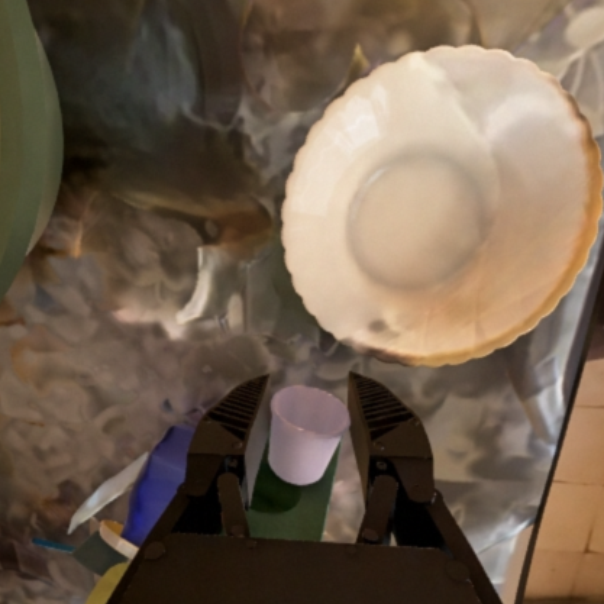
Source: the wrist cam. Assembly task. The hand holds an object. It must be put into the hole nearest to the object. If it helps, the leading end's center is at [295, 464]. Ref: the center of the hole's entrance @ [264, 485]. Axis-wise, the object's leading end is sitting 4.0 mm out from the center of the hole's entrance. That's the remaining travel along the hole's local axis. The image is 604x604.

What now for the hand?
Tilt the object's tail end 8° to the far side, pivoting on its leading end. Move the object 13 mm left and 19 mm to the near side. Then push it straight in.
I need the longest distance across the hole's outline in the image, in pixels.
76 px
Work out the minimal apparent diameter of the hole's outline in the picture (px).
49 px
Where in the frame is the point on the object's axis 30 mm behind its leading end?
[307, 420]
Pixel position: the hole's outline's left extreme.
[228, 474]
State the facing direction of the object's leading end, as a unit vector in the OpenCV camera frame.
[-0.18, 0.88, 0.44]
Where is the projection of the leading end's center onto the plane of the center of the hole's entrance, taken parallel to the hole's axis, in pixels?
[293, 471]
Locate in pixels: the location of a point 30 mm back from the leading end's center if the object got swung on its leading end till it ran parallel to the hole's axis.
[308, 416]
